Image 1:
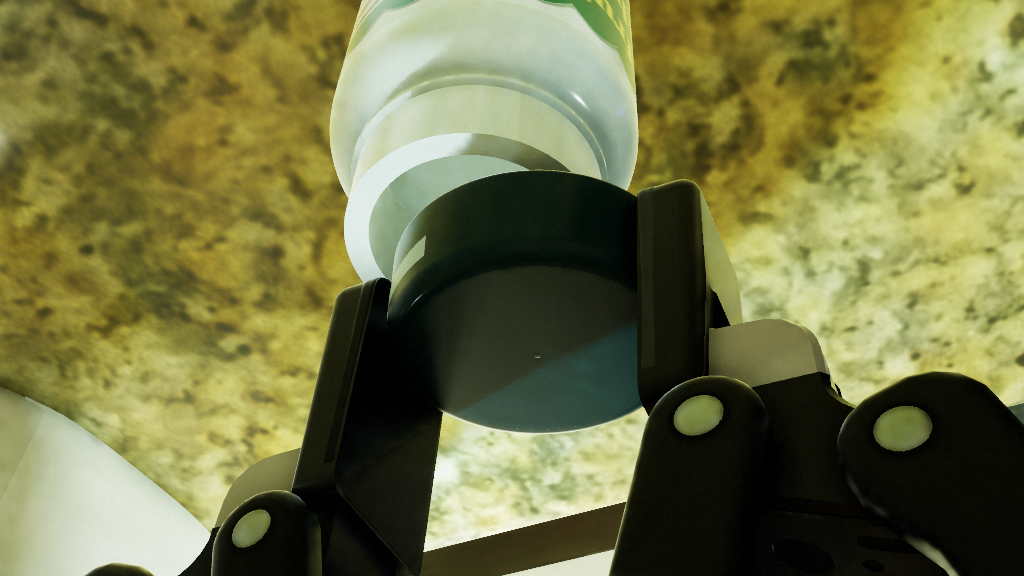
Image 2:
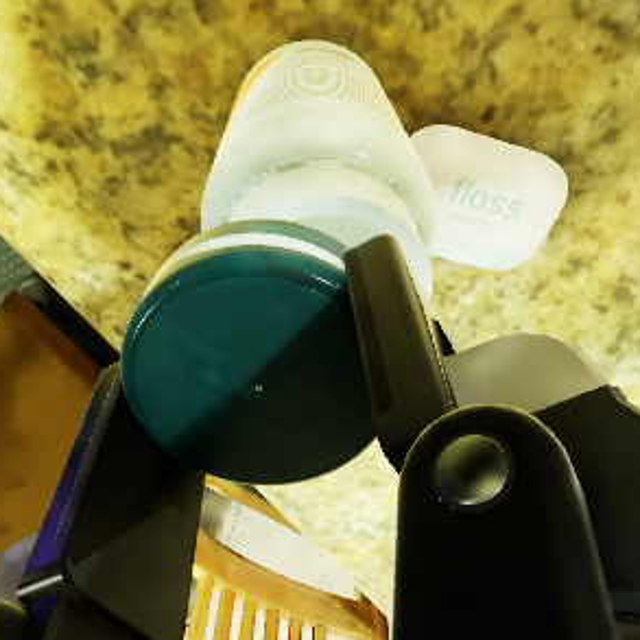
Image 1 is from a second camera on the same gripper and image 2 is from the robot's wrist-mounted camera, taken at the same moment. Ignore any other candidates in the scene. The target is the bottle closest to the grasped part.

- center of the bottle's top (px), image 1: (473, 242)
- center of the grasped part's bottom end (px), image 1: (537, 273)
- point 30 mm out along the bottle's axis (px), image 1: (459, 390)
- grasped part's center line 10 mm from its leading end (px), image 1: (537, 328)
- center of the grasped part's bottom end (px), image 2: (267, 332)
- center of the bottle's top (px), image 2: (323, 294)
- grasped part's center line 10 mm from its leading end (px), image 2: (261, 368)
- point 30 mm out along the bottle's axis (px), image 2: (331, 431)
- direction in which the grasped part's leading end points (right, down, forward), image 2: [0.03, -0.42, 0.91]
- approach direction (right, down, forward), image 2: [0.00, -0.53, 0.85]
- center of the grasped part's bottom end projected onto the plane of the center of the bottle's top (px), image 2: (270, 303)
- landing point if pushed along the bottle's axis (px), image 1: (538, 238)
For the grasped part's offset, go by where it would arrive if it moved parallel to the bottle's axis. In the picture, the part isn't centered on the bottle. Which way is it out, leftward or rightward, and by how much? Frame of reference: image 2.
Leftward, 9.4 mm
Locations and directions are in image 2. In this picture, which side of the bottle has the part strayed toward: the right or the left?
It has strayed toward the left.
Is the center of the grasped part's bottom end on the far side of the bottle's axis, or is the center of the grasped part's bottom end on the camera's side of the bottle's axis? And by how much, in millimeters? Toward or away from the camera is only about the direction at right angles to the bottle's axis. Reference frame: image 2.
2.1 mm to the far side
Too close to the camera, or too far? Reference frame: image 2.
Too far.
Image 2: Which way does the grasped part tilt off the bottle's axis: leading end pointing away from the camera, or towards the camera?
away
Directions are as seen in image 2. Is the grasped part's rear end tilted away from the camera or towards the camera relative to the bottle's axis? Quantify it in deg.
7° towards
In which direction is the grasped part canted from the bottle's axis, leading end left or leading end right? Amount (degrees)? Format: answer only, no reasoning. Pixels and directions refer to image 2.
2° right
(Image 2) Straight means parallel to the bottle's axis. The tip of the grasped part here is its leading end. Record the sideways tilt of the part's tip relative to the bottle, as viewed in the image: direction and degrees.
Right, 2°
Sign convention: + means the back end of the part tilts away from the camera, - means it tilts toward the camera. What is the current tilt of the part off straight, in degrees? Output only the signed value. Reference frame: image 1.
+8
